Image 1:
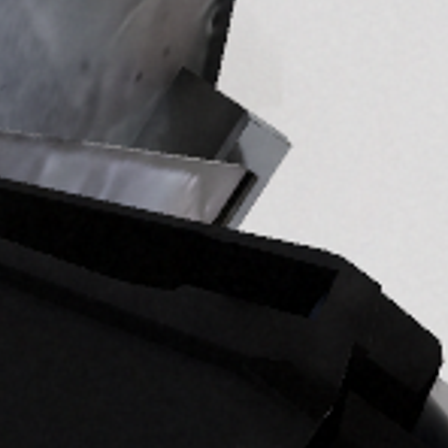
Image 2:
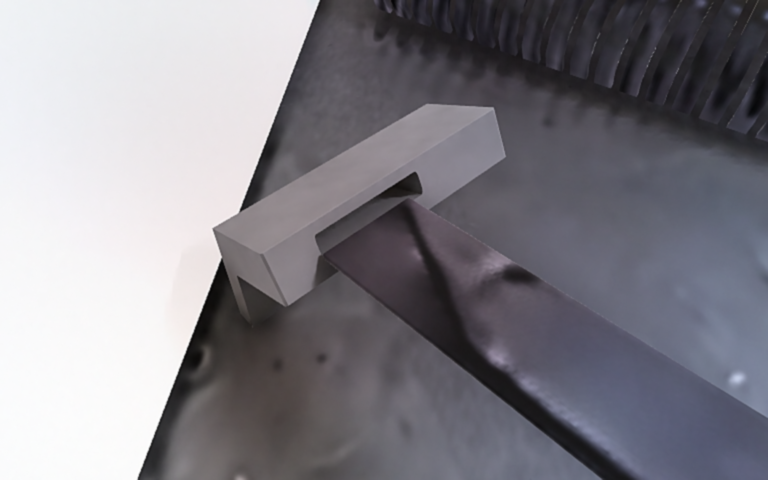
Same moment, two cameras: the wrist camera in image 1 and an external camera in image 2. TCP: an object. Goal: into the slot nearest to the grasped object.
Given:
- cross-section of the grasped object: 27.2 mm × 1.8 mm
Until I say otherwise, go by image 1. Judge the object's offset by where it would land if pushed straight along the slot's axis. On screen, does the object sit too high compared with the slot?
Yes
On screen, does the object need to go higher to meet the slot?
No
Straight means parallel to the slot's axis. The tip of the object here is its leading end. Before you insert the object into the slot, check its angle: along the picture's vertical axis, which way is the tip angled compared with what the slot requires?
Down
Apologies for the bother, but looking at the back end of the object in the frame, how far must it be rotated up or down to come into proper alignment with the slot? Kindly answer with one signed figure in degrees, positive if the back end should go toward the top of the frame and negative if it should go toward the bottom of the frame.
-9.4°
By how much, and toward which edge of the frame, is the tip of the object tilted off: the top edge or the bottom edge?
9.4° toward the bottom edge
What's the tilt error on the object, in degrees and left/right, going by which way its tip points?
16.6° right
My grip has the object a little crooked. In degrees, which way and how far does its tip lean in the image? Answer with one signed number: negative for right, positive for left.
-16.6°
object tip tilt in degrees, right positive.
16.6
